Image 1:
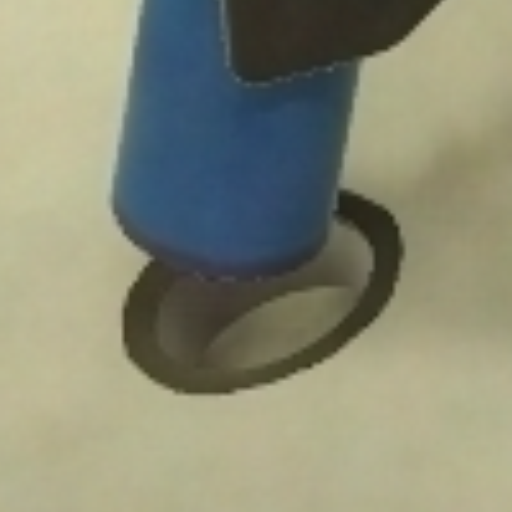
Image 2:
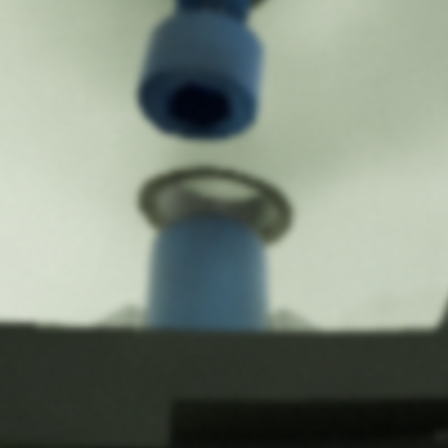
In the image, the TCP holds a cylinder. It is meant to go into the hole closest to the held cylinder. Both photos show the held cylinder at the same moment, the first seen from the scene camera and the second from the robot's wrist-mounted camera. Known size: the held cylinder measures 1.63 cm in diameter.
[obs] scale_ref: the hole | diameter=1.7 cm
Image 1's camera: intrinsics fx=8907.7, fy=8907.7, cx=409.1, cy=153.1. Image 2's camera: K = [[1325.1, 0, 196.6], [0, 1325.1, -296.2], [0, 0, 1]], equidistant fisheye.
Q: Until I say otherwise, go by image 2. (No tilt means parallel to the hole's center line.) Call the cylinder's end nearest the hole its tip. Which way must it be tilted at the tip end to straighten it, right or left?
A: right
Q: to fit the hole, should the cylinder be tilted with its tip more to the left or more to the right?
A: right
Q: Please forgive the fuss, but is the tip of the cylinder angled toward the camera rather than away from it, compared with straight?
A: No
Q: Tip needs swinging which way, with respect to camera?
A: Toward the camera.
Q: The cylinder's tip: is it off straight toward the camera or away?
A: Away, by 27°.
